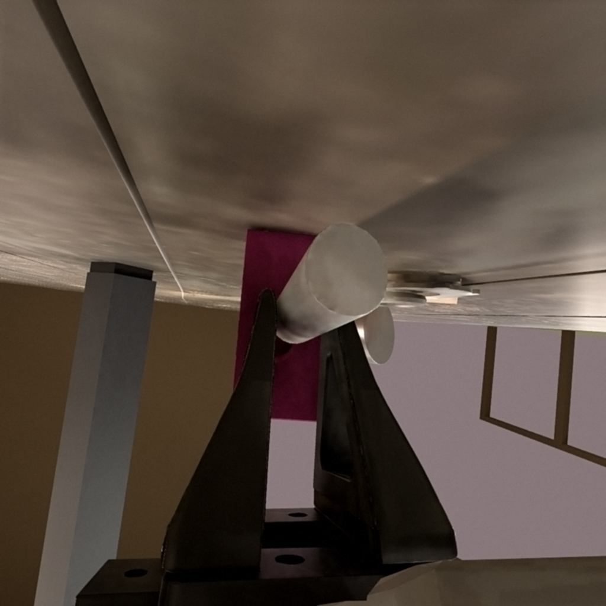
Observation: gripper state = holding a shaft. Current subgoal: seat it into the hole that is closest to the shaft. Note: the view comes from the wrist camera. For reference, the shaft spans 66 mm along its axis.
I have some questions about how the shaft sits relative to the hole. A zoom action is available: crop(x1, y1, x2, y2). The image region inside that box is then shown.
crop(210, 240, 350, 380)
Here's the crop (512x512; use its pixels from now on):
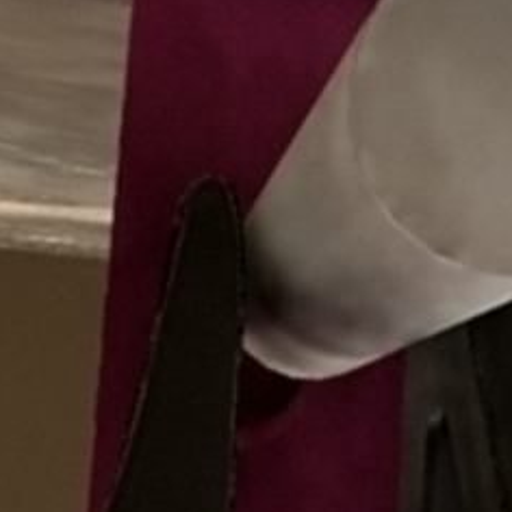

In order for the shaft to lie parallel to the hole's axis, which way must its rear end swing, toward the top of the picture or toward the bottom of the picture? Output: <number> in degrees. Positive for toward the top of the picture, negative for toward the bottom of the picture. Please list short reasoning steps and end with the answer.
Leading end at [306, 287]
50 mm back along its center line: [450, 173]
If it were straight, that would be at [325, 281]
The difference has a component of 110.1 px toward the top of the picture
At about 14.45 px/mm, that's 110.1 / 14.45 = 7.6 mm
Its rear end leans asin(7.6 / 50) = 9° that way, so its leading end points toward the bottom of the picture
So: -9

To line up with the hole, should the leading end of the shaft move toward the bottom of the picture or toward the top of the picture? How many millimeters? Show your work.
Leading end at [306, 287], hole at [230, 362]
Gap along the axis ≈ 17.7 mm
Pushed straight in, it lands at [302, 289]
Its miss has a component of 72.9 px toward the top of the picture
Scale that way ≈ 8.28 px/mm
Offset = 72.9 / 8.28 = 8.8 mm
So: 8.8 mm down

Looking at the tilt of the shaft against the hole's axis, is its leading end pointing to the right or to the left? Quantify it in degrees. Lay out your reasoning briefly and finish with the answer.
Leading end at [306, 287]
50 mm back along its center line: [450, 173]
If it were straight, that would be at [325, 281]
The difference has a component of 126.7 px to the right
At about 14.43 px/mm, that's 126.7 / 14.43 = 8.8 mm
Its rear end leans asin(8.8 / 50) = 10° that way, so its leading end points to the left
So: 10° left
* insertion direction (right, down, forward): [-0.05, 0.05, 1.00]
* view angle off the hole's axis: 3°
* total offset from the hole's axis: 12.4 mm
